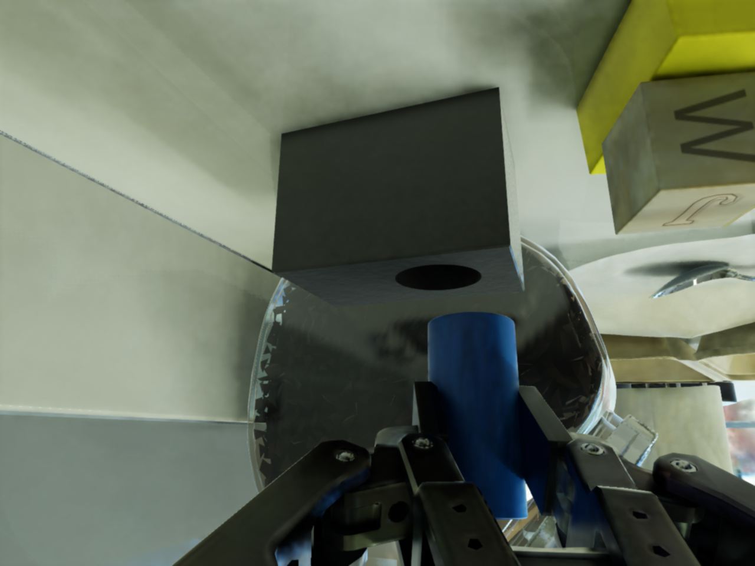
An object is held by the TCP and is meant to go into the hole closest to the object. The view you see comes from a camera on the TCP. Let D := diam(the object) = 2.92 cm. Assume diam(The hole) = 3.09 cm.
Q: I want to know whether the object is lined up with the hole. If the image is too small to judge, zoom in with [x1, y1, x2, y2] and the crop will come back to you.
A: [330, 170, 710, 550]
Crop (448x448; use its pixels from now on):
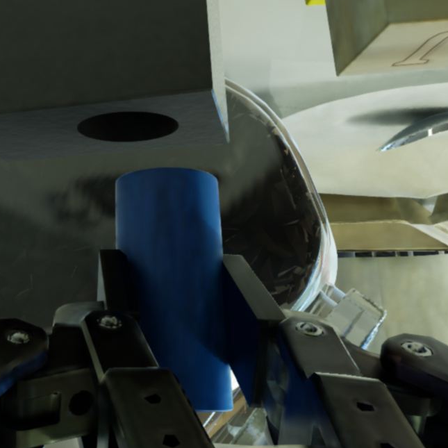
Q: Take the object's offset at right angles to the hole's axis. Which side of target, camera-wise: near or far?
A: Near.
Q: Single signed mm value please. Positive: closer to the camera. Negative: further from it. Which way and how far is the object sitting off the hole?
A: 3.3
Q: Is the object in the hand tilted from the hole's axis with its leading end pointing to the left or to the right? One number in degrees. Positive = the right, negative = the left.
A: 1
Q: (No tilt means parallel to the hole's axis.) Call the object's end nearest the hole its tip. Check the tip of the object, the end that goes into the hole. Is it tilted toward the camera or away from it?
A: Away from it
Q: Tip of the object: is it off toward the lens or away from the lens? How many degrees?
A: Away from the lens, 4°
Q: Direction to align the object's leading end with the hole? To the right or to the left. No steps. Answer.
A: left
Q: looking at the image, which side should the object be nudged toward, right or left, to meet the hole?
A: left
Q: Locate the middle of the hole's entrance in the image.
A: (127, 127)
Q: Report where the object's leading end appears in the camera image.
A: (165, 181)
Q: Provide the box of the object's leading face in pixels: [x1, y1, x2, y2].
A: [115, 166, 217, 195]
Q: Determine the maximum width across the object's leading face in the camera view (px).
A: 102
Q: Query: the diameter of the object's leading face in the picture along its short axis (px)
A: 29
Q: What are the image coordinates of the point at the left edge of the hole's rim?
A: (77, 129)
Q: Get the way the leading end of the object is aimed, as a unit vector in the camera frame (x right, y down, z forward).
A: [0.03, -0.93, 0.36]
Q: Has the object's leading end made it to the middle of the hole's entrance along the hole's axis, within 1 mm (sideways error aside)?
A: no
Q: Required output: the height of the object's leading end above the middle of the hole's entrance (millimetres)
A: 17.9
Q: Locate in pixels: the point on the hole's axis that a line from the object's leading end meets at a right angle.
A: (129, 185)
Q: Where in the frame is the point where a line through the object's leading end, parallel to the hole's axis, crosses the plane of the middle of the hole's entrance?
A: (163, 123)
